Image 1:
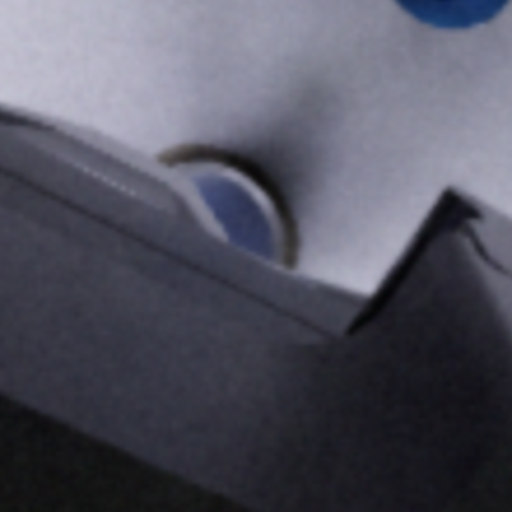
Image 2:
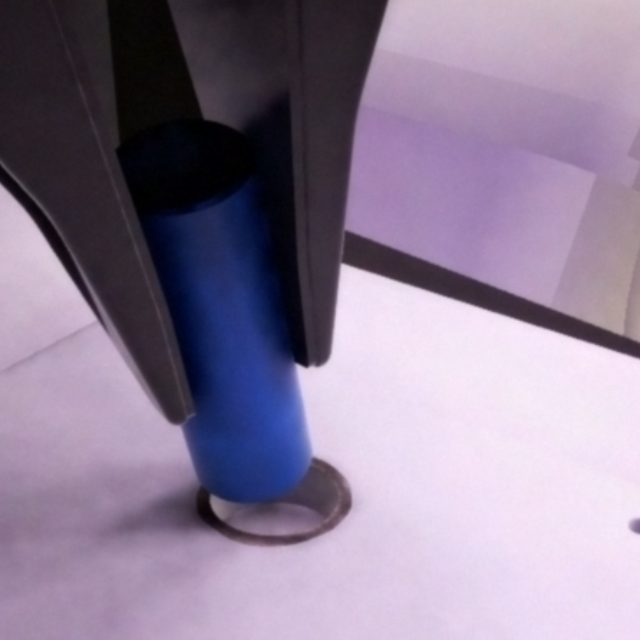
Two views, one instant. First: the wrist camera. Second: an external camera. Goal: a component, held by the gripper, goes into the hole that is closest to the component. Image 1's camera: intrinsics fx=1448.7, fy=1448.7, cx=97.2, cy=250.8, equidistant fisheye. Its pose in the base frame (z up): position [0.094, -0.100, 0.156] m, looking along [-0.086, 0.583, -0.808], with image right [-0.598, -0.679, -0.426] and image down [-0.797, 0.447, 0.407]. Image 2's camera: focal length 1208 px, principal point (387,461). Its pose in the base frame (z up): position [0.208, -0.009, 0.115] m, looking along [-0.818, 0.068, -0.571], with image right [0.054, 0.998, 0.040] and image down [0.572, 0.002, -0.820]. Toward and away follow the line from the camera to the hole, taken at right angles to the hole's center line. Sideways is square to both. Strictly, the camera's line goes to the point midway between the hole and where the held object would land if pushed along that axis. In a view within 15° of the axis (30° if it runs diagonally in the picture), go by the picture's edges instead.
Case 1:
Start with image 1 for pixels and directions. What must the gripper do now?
Tilt the component's tail end 14 degrees to the right and 11 degrees away from the viewer, pivoting on its leading end. Shift the component 1 mm to the left and 3 mm away from the viewer. Then guide it straight in.
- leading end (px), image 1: (206,245)
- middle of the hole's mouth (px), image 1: (210,233)
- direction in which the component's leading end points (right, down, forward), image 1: [0.48, -0.11, 0.87]
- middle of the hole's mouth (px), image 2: (274,496)
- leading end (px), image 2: (253,458)
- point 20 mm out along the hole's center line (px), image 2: (272,371)
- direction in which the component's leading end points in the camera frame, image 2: [0.07, 0.63, 0.78]
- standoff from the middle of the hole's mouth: 6 mm
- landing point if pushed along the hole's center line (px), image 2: (255,496)
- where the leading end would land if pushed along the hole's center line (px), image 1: (227,222)
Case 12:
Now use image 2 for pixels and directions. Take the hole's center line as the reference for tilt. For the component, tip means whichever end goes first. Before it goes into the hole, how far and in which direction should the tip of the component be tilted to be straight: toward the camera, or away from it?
16° toward the camera
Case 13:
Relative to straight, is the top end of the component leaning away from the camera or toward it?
It leans 16 degrees toward the camera.
